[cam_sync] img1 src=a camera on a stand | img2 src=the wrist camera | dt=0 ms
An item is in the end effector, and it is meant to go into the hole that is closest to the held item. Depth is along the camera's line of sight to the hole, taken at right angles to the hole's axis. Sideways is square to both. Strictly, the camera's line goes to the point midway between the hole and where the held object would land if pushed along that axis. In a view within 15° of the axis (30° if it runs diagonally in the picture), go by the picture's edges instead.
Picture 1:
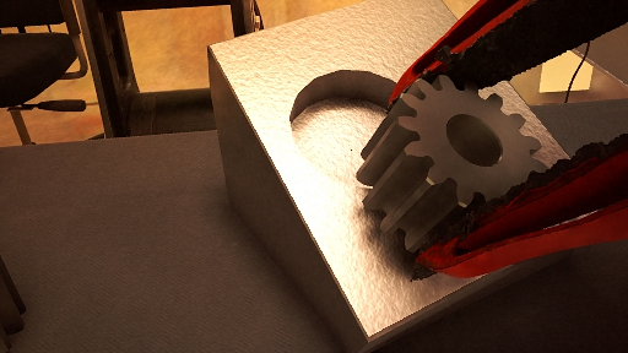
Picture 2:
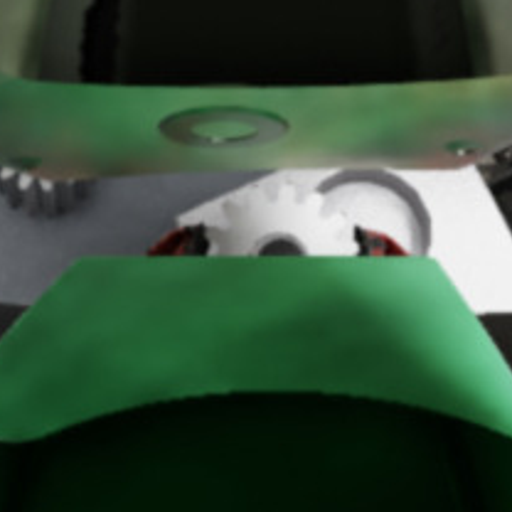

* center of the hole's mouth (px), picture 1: [360, 124]
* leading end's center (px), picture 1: [424, 191]
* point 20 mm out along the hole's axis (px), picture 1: [375, 84]
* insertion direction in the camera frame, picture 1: [-0.13, 0.49, 0.86]
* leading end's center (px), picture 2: [281, 263]
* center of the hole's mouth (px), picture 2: [367, 228]
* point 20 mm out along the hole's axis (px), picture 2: [374, 209]
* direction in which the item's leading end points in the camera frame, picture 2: [0.02, -0.01, 1.00]
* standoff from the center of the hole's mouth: 8.6 mm
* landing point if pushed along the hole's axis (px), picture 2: [283, 268]
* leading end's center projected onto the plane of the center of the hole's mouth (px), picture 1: [415, 205]
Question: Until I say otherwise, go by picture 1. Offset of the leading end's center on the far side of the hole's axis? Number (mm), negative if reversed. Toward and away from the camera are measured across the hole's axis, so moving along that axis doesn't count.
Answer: -17.8
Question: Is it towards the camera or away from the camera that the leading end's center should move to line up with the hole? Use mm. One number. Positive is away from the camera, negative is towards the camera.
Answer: 17.8
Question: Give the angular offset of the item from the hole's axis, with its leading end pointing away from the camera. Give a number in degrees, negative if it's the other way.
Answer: -9
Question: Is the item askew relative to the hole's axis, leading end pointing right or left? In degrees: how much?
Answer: left, 8 deg
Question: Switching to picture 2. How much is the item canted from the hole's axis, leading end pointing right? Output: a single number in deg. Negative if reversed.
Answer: -3
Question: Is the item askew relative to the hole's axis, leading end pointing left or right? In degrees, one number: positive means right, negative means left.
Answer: -3
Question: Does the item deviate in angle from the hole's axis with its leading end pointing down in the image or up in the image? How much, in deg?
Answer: up, 11 deg
